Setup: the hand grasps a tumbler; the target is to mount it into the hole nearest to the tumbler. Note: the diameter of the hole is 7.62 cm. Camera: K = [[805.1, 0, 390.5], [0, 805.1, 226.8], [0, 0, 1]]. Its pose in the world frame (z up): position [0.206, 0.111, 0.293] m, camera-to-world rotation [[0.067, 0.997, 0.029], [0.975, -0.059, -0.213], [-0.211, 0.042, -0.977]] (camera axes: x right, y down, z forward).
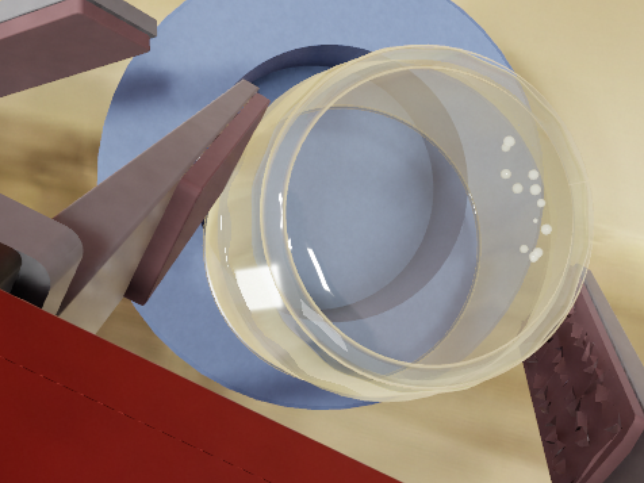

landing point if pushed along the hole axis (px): [339, 242]
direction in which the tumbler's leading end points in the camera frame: [-0.23, 0.08, 0.97]
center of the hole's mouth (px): [337, 183]
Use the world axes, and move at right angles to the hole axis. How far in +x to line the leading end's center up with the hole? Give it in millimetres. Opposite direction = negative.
-16.1
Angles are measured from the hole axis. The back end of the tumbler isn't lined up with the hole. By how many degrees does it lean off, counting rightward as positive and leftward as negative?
-2°
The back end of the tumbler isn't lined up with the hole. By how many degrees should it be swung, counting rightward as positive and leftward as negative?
+2°
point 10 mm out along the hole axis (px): [345, 182]
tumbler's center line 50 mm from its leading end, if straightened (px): [398, 250]
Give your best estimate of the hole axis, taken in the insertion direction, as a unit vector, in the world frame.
[0.00, -0.46, -0.89]
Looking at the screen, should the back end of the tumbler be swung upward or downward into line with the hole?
downward
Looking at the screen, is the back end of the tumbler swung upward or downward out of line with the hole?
upward
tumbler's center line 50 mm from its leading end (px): [389, 229]
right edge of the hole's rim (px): [468, 185]
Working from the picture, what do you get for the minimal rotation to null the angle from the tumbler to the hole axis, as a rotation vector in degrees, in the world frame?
[-2, 5, -2]
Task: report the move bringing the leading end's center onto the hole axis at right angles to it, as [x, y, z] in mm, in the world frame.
[-16.1, 0.5, -0.3]
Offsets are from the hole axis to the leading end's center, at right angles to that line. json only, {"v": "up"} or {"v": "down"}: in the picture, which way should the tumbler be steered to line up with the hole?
{"v": "up"}
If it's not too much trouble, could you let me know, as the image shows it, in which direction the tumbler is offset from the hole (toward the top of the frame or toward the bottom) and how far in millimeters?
Toward the bottom of the frame, 16.1 mm
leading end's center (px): [347, 243]
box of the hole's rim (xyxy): [196, 45, 467, 321]
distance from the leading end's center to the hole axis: 16.1 mm
